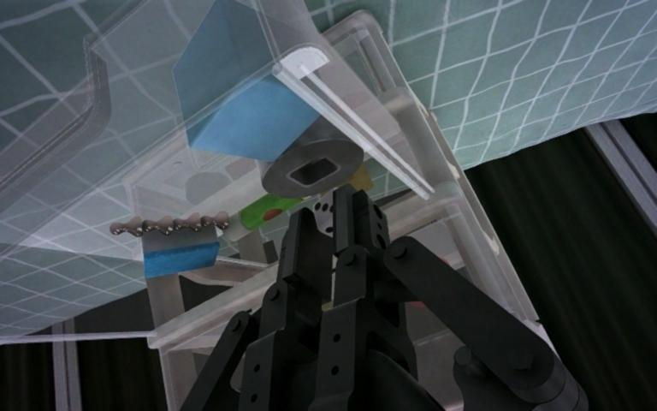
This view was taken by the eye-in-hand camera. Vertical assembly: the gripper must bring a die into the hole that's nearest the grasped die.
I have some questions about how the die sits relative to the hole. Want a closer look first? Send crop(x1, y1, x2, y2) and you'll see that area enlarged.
crop(250, 120, 370, 240)
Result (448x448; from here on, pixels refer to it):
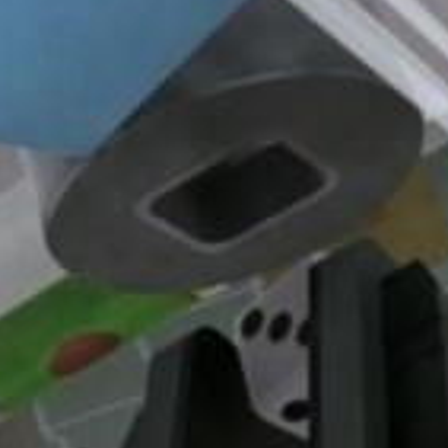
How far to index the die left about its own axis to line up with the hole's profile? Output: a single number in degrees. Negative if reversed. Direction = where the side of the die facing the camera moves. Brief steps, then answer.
Across its leading end, its midline runs from (269, 343) to (358, 266)
Matched to the hole, that would run from (261, 337) to (366, 273)
So it's rolled about 13° left
Answer: -13
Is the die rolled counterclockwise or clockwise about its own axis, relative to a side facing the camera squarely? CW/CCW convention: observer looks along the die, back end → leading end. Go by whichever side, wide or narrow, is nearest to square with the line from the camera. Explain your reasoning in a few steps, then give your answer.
Across its leading end, its midline runs from (269, 343) to (358, 266)
Square to the camera, that would run from (252, 323) to (374, 287)
So it's rolled about 33° counterclockwise
Answer: Counterclockwise
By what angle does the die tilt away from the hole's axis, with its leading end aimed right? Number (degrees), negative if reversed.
3
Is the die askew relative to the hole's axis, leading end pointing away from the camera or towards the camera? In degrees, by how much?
Away, 20°
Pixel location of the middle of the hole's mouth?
(239, 194)
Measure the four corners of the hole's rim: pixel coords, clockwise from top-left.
(139, 206), (268, 133), (334, 182), (214, 249)
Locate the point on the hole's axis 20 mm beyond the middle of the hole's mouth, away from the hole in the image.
(288, 333)
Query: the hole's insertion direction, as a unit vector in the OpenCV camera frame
[-0.31, -0.87, 0.39]
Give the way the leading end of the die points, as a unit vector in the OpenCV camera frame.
[-0.20, -0.71, 0.68]
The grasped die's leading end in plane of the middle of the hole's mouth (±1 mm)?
No
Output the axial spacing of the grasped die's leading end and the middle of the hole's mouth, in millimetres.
17.8 mm
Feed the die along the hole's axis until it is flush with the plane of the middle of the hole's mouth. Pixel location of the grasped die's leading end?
(268, 182)
